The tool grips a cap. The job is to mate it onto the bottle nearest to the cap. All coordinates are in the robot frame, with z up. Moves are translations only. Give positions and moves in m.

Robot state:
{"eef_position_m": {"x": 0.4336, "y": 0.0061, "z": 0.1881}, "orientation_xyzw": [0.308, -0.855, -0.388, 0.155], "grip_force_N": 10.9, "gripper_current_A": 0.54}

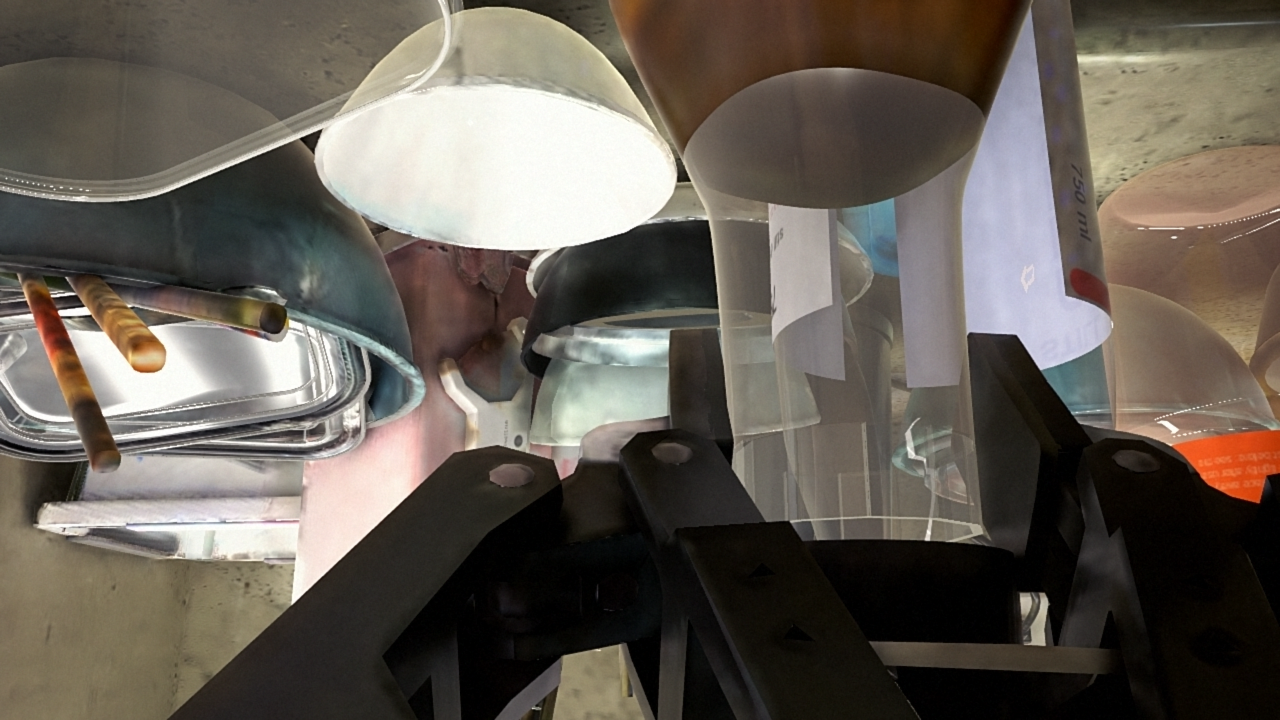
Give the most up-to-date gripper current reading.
0.54 A
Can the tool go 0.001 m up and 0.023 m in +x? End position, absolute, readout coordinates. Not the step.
{"x": 0.4566, "y": 0.0061, "z": 0.1891}
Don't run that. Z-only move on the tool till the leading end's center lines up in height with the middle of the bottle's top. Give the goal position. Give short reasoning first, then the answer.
Now at {"x": 0.4336, "y": 0.0061, "z": 0.1881}
Move by {"x": 0.0000, "y": 0.0000, "z": -0.0036}
x: 0.4336 + 0.0000 = 0.4336
y: 0.0061 + 0.0000 = 0.0061
z: 0.1881 - 0.0036 = 0.1845
So: {"x": 0.4336, "y": 0.0061, "z": 0.1845}
